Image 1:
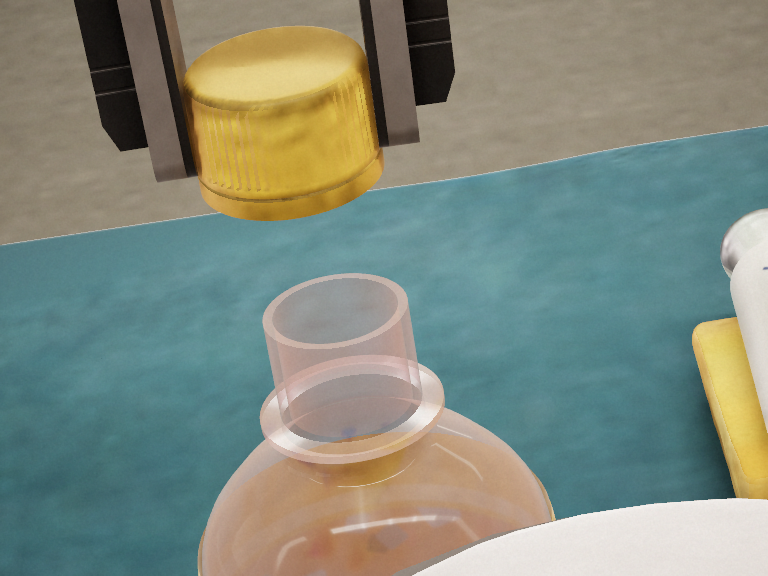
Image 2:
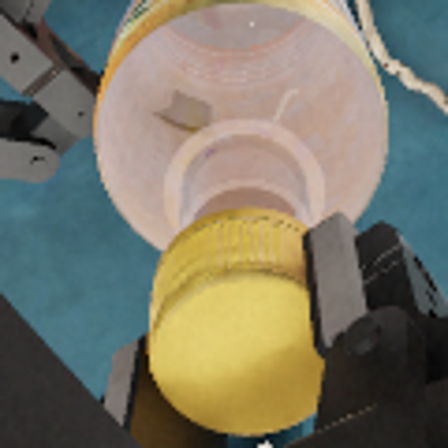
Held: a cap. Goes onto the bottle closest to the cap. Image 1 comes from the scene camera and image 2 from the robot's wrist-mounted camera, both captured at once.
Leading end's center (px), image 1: [292, 174]
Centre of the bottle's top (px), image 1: [335, 309]
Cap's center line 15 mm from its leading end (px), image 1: [277, 92]
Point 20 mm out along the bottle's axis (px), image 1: [318, 207]
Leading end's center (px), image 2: [247, 292]
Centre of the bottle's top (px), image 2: [246, 240]
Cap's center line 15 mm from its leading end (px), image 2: [247, 339]
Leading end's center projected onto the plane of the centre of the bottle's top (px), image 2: [245, 213]
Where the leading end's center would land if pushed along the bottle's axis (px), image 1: [317, 326]
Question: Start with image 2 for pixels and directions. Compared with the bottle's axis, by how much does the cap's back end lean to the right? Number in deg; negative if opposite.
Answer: -0.4
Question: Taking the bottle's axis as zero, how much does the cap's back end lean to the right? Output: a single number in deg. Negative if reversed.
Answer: -0.4
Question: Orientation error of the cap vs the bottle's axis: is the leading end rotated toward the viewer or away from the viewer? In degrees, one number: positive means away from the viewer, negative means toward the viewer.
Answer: 1.3
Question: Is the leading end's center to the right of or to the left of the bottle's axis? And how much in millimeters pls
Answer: 0.1 mm left
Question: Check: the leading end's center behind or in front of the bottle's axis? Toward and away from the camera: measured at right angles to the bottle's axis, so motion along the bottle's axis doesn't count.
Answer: In front
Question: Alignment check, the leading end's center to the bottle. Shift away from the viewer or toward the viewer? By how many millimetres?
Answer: 5.7 mm away
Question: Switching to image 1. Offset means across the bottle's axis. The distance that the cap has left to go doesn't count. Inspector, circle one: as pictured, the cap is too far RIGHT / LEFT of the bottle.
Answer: Left
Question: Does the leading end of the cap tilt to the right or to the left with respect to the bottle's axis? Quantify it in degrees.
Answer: 0.4 degrees right
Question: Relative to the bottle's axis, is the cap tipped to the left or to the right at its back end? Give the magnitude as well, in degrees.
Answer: 0.4 degrees left
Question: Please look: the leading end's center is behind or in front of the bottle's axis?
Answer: In front
